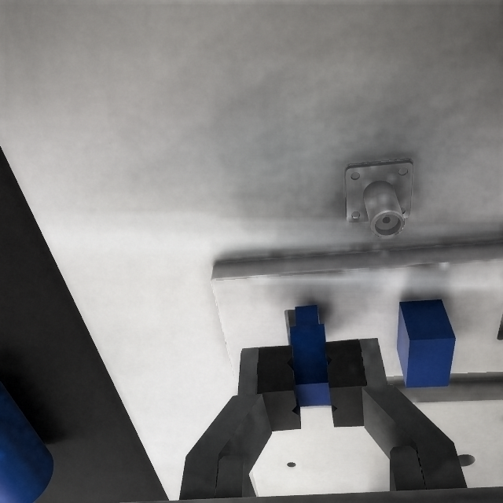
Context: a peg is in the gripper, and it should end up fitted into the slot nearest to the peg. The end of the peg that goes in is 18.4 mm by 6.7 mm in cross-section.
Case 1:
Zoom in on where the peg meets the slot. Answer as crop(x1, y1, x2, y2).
crop(220, 280, 410, 470)
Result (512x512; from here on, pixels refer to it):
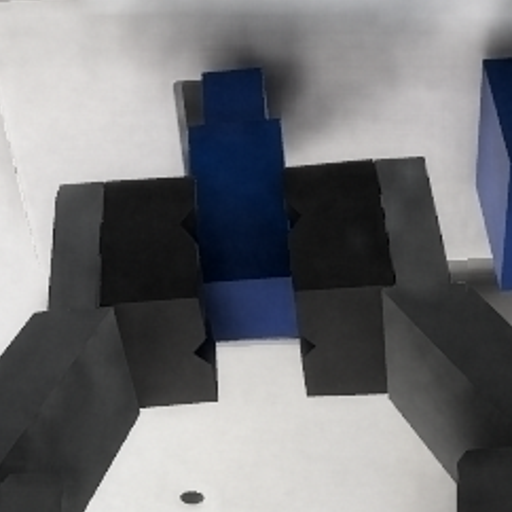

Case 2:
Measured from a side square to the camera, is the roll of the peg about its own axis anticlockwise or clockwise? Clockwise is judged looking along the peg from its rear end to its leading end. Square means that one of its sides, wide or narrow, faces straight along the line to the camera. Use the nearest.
anticlockwise

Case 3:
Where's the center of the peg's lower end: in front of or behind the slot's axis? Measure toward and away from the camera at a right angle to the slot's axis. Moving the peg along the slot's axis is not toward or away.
in front

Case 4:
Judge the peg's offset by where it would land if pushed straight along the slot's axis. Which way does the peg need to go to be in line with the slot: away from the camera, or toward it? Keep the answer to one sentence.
It needs to go away from the camera.

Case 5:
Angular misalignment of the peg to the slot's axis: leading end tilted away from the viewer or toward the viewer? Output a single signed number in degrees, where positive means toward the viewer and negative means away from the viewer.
0

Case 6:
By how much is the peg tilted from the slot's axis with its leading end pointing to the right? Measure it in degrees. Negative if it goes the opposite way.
-1

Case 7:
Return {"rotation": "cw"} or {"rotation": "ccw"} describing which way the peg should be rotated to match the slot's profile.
{"rotation": "cw"}

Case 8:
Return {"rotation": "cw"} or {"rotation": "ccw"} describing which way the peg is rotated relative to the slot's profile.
{"rotation": "ccw"}
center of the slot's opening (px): (212, 138)
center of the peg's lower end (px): (239, 127)
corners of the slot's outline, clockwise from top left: (172, 82), (238, 78), (249, 191), (188, 195)
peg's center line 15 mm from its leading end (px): (246, 229)
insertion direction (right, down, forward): [0.05, -0.61, 0.79]
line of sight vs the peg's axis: 47°
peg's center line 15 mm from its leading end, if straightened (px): (245, 229)
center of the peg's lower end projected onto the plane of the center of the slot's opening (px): (239, 110)
